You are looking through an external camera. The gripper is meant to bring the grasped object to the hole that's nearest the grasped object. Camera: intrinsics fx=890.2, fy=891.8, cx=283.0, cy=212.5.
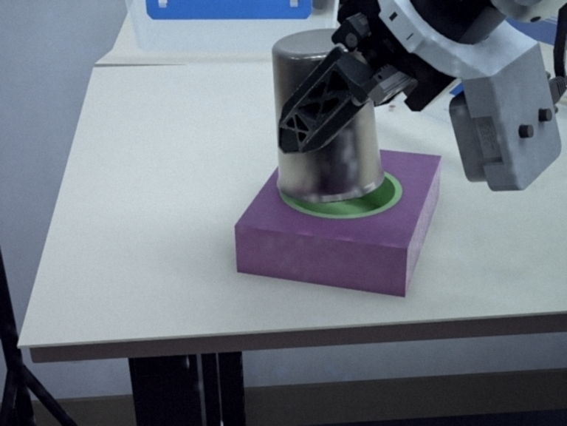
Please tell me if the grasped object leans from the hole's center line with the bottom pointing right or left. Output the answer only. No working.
Right

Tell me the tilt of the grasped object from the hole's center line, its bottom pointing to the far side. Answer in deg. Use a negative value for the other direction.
-1

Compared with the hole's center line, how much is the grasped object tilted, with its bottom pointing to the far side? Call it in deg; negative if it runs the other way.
-1
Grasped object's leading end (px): (330, 178)
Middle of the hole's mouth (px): (340, 188)
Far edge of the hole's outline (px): (340, 165)
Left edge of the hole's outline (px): (285, 188)
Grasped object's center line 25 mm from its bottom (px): (326, 136)
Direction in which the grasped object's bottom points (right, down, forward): [0.11, 0.89, 0.45]
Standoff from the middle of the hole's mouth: 5.9 mm
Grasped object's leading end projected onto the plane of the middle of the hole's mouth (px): (330, 188)
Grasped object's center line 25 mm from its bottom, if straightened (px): (330, 137)
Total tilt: 5°
